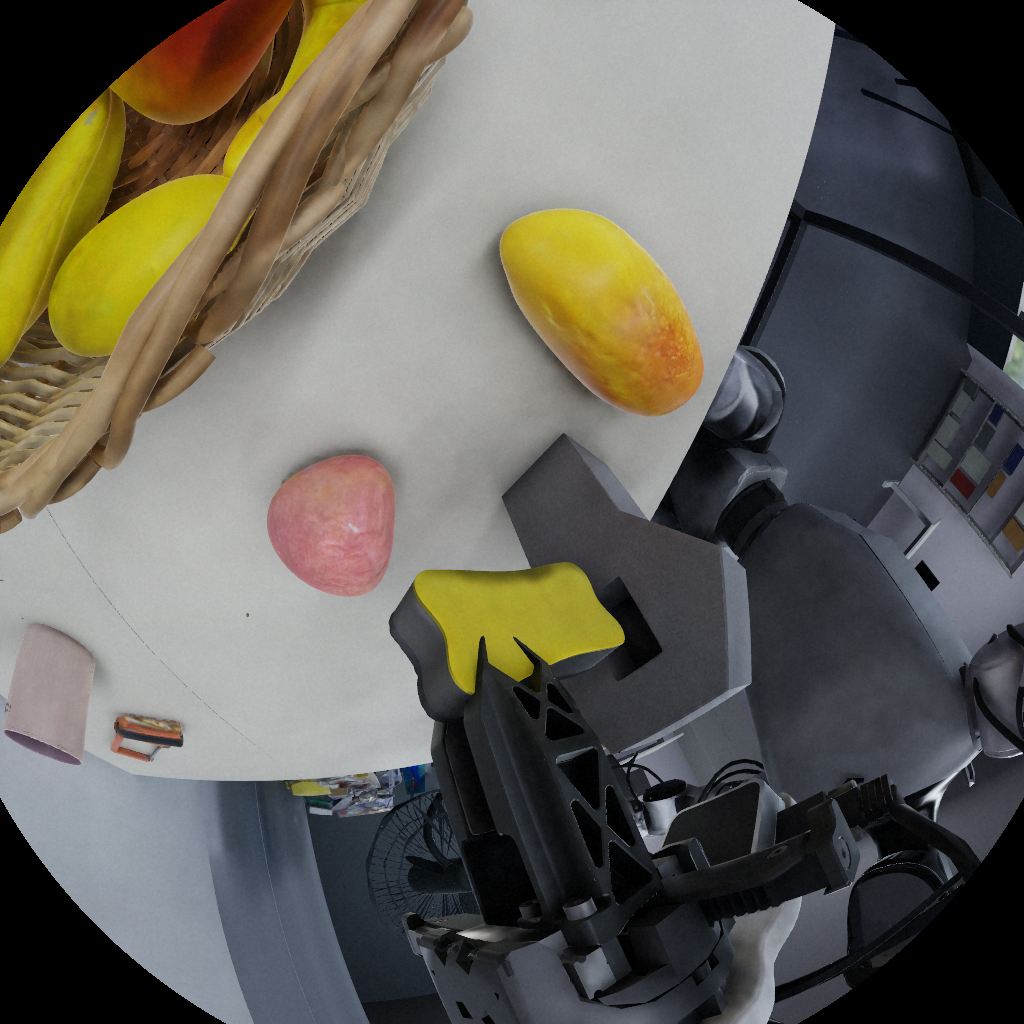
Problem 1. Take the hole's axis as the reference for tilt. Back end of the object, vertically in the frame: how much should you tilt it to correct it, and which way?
15°, up

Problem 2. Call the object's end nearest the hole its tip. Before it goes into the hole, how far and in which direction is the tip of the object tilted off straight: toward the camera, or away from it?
2° away from the camera

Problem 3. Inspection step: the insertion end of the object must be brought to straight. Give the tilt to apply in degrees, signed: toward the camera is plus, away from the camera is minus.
2°

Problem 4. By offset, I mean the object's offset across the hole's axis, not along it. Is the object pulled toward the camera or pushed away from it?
pushed

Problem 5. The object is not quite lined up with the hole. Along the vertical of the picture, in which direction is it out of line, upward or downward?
Upward
